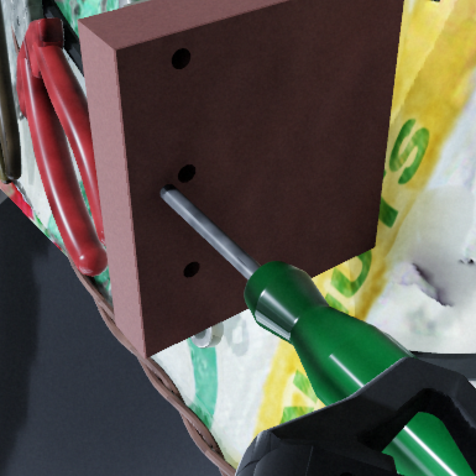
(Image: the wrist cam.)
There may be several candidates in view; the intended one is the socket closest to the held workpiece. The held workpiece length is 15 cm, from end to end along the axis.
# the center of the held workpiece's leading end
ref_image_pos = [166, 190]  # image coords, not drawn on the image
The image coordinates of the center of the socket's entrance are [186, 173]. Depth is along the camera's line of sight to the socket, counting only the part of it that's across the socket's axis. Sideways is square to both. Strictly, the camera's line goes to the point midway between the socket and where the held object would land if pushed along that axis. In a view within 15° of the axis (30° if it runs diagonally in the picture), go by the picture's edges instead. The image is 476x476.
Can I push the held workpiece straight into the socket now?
Not yet. Move the held workpiece 8 mm toward the top of the picture and 3 mm to the far side. Then slide it straight in.
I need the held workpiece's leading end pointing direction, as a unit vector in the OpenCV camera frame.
[-0.62, -0.52, 0.59]
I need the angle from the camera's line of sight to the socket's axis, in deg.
45
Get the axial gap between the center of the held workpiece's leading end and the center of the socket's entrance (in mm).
1
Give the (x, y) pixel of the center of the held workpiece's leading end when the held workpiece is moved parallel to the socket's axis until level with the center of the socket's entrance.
[164, 188]
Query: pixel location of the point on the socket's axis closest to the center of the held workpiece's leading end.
[189, 175]
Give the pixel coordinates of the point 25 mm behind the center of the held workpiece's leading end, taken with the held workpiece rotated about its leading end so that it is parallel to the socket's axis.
[214, 235]
